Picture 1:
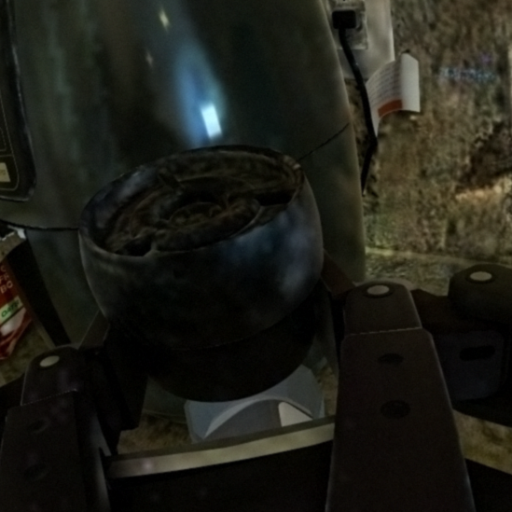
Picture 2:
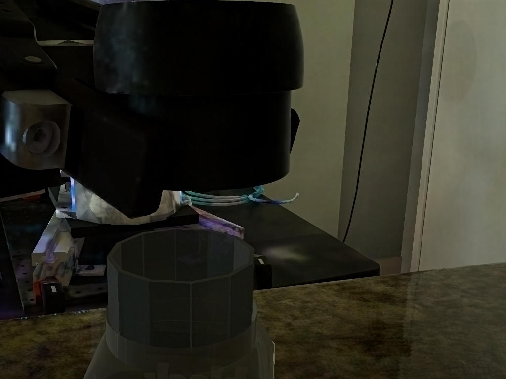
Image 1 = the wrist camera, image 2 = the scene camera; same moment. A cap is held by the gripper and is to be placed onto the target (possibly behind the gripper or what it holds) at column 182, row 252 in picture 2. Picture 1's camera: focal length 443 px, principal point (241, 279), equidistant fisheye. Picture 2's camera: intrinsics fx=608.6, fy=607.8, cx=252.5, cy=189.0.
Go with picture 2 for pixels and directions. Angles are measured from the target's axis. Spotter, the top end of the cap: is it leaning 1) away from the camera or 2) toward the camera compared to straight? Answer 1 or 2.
1
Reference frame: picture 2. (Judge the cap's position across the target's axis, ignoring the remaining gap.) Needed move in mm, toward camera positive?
-1 mm
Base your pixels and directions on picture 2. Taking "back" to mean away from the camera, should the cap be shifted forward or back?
back
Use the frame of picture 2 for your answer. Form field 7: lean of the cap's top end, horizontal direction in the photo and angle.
Left, 2°
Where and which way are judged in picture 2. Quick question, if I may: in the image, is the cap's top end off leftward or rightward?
It is off 2° leftward.
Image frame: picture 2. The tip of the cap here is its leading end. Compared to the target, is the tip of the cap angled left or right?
Right.
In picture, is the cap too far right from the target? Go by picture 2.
Yes
